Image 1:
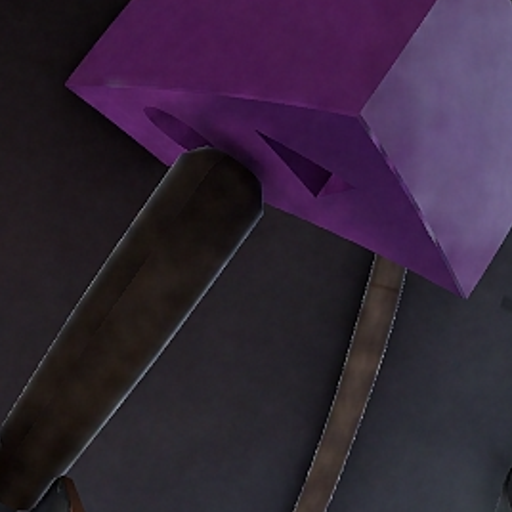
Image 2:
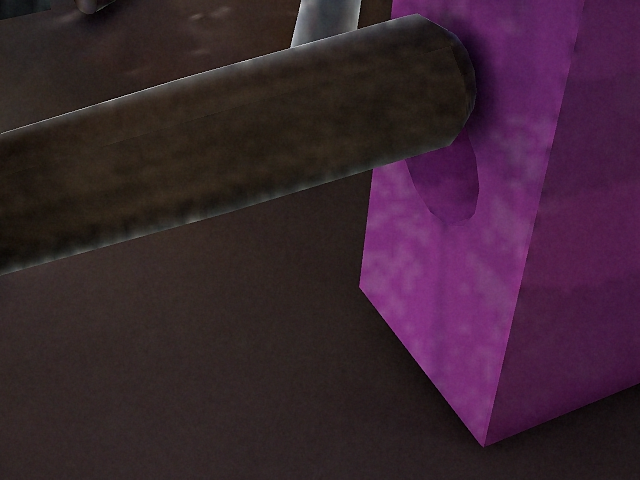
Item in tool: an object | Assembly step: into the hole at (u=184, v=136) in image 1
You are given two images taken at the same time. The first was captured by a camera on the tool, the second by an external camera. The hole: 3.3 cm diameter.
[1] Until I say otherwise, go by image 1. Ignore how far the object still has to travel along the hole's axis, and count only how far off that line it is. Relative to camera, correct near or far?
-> Far

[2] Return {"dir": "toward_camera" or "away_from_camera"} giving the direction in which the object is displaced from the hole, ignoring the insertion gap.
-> {"dir": "toward_camera"}

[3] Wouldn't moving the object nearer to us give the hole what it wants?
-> No

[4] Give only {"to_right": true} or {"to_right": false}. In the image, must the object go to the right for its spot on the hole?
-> {"to_right": false}

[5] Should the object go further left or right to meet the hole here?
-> left

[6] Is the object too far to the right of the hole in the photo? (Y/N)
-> Y
